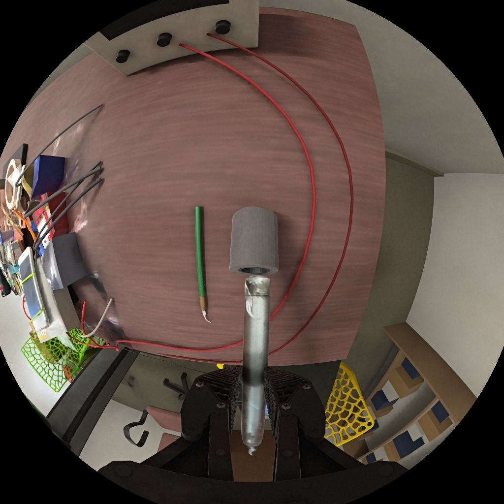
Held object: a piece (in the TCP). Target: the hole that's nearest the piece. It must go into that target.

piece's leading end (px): (257, 276)
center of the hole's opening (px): (253, 270)
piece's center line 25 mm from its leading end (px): (257, 305)
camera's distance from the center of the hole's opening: 15.7 cm
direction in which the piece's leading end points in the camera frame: [0.03, -0.96, 0.27]
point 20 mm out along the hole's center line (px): (253, 294)
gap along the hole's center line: 4.2 mm
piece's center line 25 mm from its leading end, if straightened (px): (257, 305)
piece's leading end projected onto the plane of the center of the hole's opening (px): (257, 271)
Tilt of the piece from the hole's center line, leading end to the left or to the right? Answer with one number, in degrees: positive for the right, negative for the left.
0
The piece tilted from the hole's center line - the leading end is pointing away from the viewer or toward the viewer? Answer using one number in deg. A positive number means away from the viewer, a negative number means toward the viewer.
-2
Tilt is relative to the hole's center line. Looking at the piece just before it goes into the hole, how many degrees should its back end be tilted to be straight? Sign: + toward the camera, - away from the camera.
+2°
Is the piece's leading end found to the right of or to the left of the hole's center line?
right
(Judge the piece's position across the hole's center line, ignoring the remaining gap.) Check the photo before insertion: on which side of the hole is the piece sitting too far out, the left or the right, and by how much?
The right, 3.3 mm
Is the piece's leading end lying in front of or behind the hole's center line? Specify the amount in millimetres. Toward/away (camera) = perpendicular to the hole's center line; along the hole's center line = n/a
Can't tell exactly from this view: somewhere between 3.0 mm in front and 14.0 mm behind. A closer look or another angle would help.
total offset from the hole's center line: 6.2 mm
